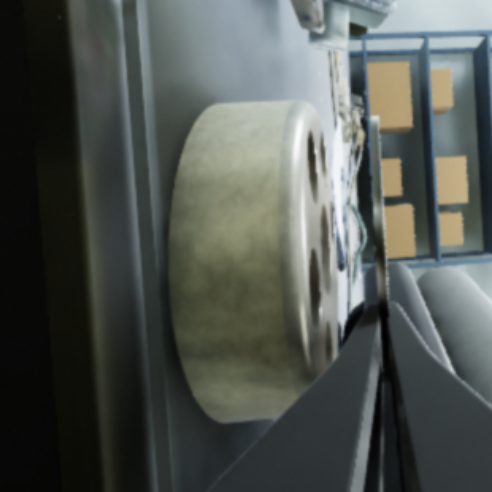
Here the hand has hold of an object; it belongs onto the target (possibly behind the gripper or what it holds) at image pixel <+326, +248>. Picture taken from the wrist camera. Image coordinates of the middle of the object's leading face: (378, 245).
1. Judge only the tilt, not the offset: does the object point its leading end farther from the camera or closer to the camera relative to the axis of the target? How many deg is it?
Farther, 3 degrees
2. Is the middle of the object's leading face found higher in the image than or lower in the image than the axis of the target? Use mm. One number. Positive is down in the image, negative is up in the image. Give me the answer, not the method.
0.0
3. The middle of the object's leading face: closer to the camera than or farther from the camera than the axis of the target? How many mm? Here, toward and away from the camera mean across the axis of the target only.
Hard to tell from this view: probably between 9.0 mm closer and 14.0 mm farther. A closer look or another angle would help.
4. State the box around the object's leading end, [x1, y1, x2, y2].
[370, 117, 385, 384]
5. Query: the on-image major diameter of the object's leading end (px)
268 px
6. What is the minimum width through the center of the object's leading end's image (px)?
7 px
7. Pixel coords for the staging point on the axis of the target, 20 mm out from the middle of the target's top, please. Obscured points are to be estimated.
(381, 244)
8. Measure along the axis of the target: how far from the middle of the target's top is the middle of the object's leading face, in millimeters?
18.8 mm
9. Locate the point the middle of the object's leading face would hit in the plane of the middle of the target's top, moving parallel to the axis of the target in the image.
(326, 248)
